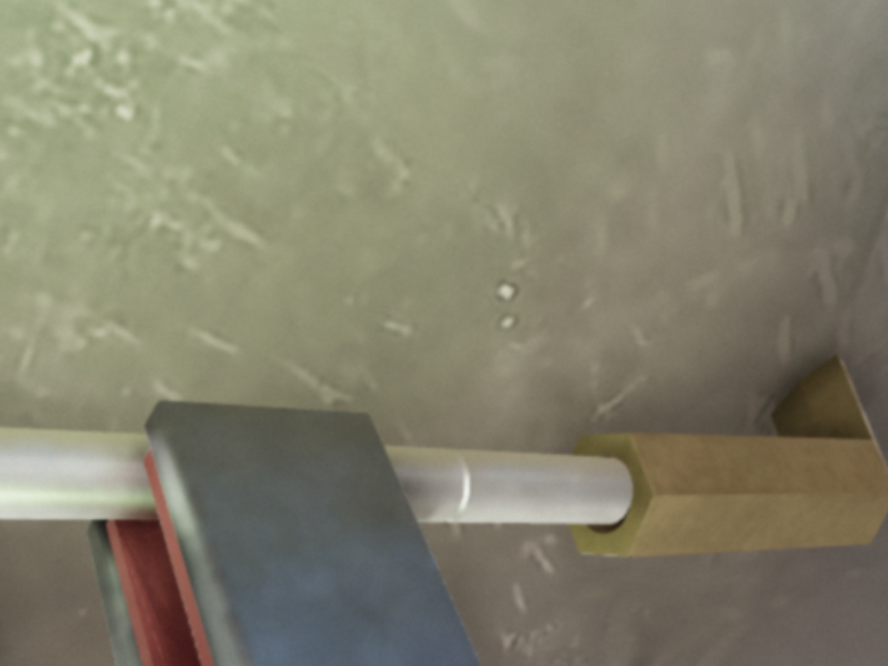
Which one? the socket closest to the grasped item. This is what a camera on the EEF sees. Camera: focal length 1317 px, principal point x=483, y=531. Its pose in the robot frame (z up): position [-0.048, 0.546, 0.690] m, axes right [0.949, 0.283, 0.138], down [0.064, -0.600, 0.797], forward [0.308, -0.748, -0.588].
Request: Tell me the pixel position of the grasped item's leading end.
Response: x=613, y=490
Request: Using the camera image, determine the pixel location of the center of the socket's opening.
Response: x=603, y=494
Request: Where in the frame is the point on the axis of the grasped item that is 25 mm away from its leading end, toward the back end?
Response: x=446, y=485
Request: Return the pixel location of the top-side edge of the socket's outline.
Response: x=602, y=454
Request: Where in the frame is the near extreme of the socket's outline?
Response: x=631, y=494
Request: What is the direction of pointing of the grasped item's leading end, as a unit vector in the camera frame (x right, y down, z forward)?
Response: [0.79, 0.00, 0.61]
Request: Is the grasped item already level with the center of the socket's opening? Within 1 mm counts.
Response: no
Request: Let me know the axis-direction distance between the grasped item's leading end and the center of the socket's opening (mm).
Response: 4.2
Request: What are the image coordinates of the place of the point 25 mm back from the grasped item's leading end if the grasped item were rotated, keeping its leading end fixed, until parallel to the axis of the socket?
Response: x=449, y=492
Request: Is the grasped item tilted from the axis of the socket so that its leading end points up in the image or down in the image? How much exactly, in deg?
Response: 1.6° down
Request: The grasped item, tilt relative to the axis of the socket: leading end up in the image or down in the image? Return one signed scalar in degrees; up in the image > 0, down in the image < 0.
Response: -1.6
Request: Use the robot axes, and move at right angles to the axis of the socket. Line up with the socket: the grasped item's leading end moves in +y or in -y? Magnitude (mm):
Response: 5.0 mm -y
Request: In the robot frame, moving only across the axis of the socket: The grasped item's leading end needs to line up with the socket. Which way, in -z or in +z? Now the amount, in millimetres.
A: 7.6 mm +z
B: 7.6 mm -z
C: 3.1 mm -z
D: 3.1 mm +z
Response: C
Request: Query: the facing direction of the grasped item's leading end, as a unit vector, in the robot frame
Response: [0.94, -0.23, -0.25]
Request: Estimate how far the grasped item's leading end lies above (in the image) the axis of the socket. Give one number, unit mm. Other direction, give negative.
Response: 0.4
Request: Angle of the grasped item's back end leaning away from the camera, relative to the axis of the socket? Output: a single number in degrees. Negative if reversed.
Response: 1.2
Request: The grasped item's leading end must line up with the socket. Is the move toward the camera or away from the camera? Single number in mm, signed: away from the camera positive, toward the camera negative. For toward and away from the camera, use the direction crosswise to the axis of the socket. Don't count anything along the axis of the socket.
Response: 6.3
